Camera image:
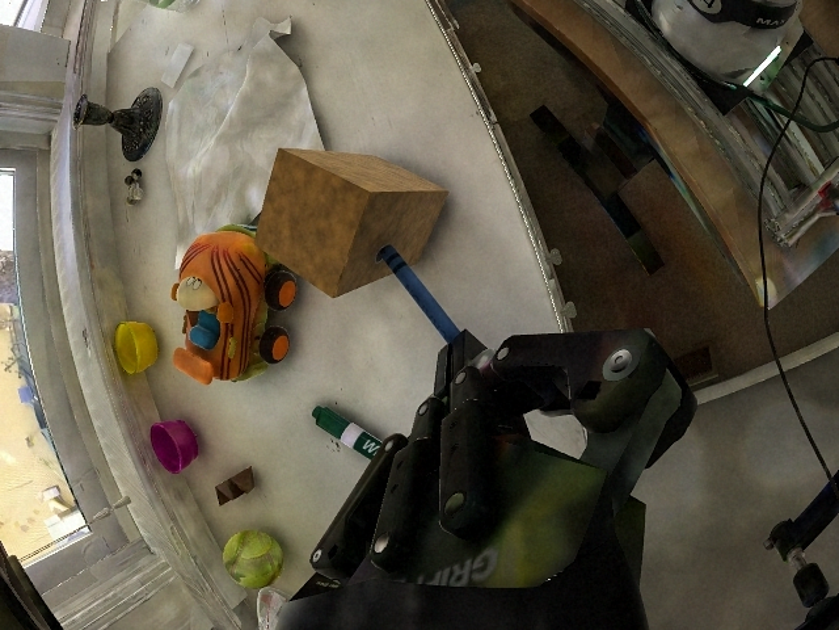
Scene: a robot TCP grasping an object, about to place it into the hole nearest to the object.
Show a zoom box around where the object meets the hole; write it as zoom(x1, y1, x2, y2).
zoom(320, 190, 460, 330)
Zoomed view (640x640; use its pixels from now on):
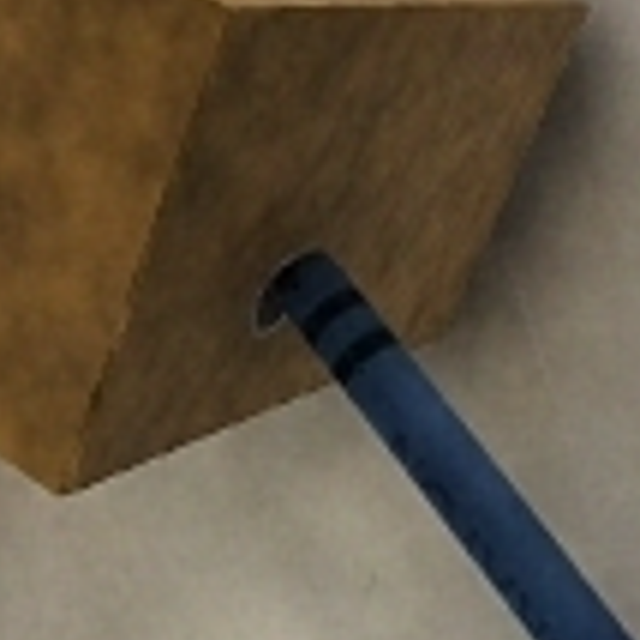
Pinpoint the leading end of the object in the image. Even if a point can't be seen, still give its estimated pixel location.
(298, 271)
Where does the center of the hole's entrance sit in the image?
(279, 294)
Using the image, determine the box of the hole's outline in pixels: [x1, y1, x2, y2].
[255, 258, 304, 330]
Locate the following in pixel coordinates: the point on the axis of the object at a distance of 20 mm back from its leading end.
(406, 410)
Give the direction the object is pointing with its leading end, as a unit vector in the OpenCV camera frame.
[-0.59, -0.77, 0.25]
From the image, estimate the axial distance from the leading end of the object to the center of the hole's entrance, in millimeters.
2
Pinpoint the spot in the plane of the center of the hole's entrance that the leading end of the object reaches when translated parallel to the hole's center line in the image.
(286, 264)
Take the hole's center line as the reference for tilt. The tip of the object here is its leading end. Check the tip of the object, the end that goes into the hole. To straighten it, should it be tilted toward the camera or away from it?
Toward the camera
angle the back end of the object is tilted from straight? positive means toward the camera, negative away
+4°
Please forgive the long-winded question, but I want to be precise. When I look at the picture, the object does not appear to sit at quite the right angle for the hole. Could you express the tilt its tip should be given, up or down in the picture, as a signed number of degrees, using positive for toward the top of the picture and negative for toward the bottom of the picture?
-20°
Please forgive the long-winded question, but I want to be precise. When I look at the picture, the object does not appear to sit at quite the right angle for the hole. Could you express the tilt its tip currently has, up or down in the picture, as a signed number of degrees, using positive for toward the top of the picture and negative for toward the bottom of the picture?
+20°
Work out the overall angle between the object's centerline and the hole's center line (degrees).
20
